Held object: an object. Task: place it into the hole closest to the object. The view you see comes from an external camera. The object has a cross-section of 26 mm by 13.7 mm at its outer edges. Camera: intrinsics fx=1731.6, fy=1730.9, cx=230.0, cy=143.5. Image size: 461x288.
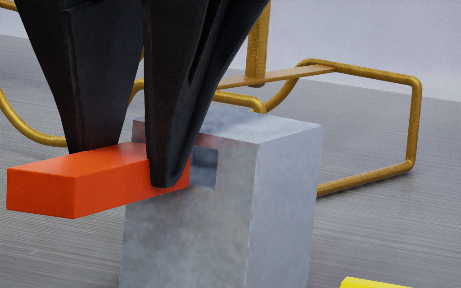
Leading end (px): (158, 163)
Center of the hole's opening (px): (182, 163)
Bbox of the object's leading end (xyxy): [126, 141, 191, 187]
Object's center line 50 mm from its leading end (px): (84, 182)
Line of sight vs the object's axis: 30°
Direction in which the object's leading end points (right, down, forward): [0.45, -0.11, 0.88]
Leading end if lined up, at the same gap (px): (181, 164)
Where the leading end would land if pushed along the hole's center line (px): (160, 163)
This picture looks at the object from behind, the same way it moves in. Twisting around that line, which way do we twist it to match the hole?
Clockwise.
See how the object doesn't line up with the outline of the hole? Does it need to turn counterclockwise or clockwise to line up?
clockwise
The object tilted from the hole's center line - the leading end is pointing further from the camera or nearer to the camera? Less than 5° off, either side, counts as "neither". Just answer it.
neither
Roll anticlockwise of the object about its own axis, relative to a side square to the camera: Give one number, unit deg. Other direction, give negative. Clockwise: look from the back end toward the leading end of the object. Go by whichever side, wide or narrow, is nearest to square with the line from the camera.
-19
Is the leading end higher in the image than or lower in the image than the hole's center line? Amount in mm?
Higher, 2.3 mm
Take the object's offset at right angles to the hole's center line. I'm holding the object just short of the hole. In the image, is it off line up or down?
up
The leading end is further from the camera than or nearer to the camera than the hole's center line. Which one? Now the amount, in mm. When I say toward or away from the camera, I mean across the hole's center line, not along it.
Further, 9.0 mm
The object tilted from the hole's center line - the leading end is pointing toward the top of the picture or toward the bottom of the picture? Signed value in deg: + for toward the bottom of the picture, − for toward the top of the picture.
+1
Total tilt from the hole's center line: 1°
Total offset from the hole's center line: 9.3 mm
